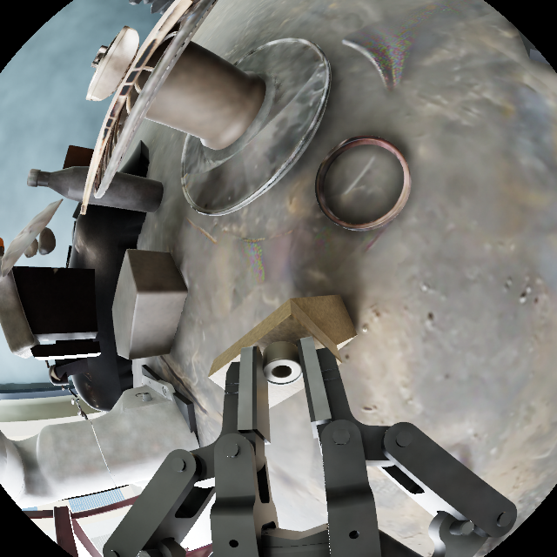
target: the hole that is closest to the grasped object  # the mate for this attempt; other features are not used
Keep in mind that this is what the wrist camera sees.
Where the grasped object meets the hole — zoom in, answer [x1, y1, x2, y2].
[210, 270, 350, 410]
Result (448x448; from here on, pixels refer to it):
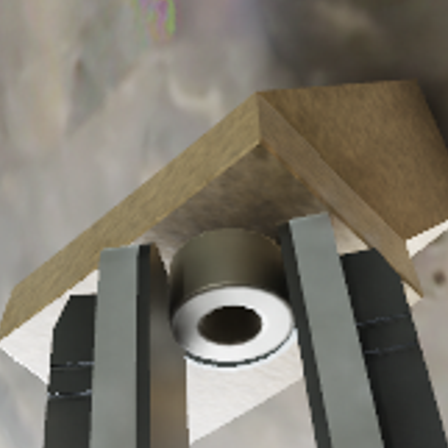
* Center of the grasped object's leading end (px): x=227, y=268
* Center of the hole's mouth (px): x=227, y=318
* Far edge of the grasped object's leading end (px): x=227, y=306
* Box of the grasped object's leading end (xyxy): [168, 226, 287, 306]
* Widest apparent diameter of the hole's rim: 142 px
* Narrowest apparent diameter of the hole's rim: 104 px
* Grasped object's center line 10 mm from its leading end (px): x=232, y=322
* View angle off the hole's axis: 41°
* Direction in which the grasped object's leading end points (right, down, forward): [-0.05, -0.49, 0.87]
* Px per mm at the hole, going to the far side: 4.8
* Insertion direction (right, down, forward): [0.00, -0.33, 0.94]
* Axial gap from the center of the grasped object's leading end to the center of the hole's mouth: 2.9 mm
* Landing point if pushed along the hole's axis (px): x=227, y=256
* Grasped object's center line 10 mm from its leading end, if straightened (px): x=228, y=313
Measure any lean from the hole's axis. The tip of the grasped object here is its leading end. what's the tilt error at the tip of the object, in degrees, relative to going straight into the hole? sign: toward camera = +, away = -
+10°
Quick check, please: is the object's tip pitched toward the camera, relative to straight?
Yes
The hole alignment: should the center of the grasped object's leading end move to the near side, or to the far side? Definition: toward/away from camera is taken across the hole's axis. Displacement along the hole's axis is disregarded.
Far side
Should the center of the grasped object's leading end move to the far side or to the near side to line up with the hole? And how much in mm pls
12.0 mm to the far side
